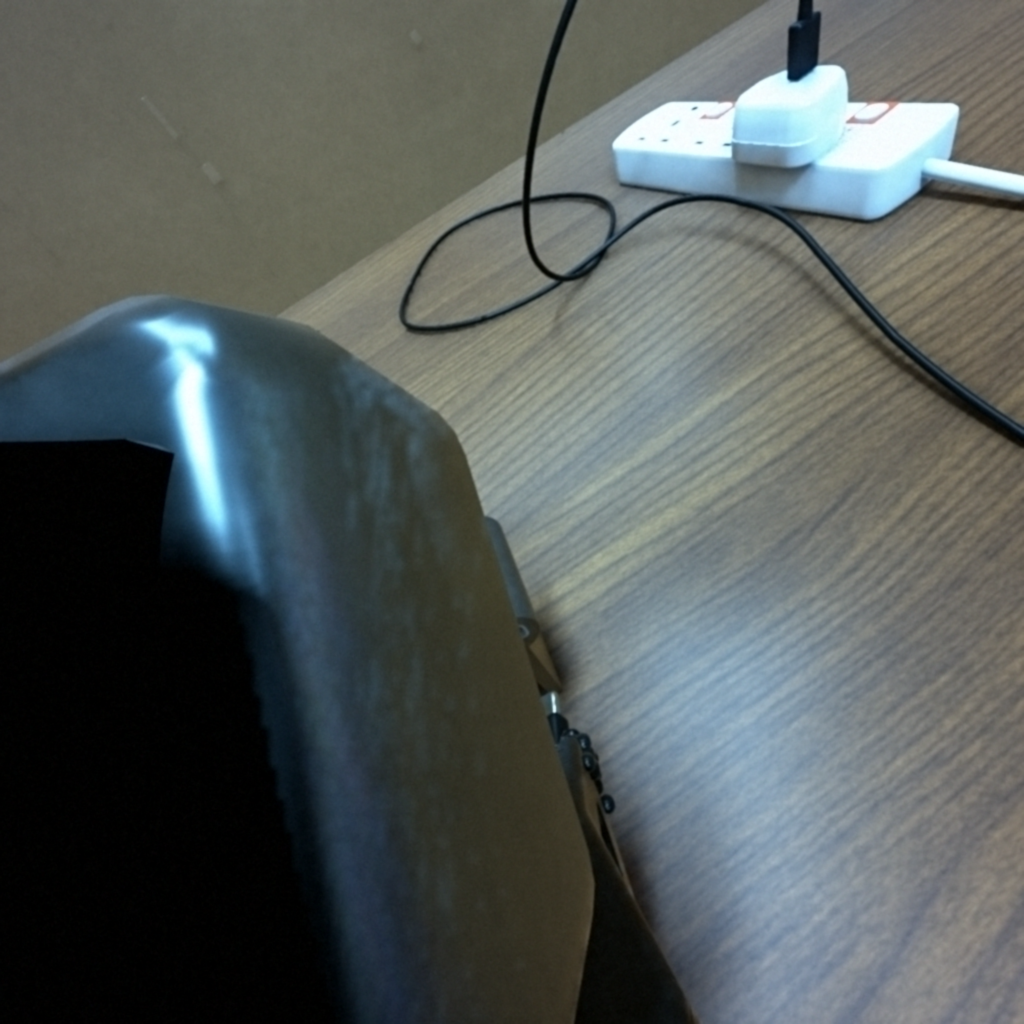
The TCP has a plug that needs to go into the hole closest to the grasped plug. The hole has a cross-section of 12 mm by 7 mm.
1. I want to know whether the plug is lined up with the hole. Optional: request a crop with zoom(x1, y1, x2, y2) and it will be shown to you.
zoom(440, 610, 590, 760)
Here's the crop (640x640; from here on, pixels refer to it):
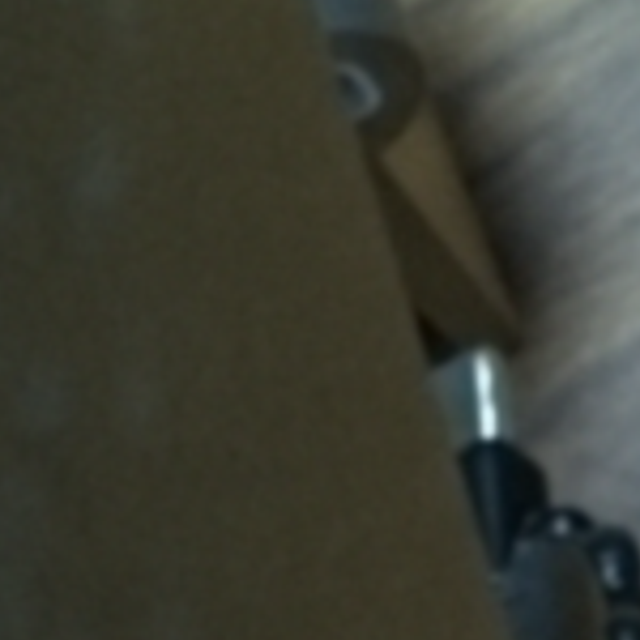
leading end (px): (448, 370)
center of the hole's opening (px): (281, 124)
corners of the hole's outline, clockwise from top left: (181, 142), (341, 63), (377, 105), (222, 182)
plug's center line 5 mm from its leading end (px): (453, 439)
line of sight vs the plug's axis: 54 degrees
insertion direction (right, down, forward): [-0.29, -0.68, 0.67]
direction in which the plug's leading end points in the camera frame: [-0.02, -0.58, 0.82]
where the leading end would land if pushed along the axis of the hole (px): (363, 135)
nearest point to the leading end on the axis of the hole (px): (361, 364)
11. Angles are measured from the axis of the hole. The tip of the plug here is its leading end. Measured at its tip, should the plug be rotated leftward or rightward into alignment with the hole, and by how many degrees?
Leftward, 13°
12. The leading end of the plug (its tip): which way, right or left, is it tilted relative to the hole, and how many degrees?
Right, 13°
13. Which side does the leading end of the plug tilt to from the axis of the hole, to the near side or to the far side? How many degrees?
far side, 13 degrees
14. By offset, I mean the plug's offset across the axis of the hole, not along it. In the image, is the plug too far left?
No
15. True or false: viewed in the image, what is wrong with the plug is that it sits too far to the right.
True
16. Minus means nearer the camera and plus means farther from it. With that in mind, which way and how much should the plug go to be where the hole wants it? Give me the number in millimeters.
-5.4 mm
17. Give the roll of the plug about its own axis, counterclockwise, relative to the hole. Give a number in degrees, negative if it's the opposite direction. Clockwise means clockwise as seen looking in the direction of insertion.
+18
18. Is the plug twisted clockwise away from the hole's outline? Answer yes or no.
No
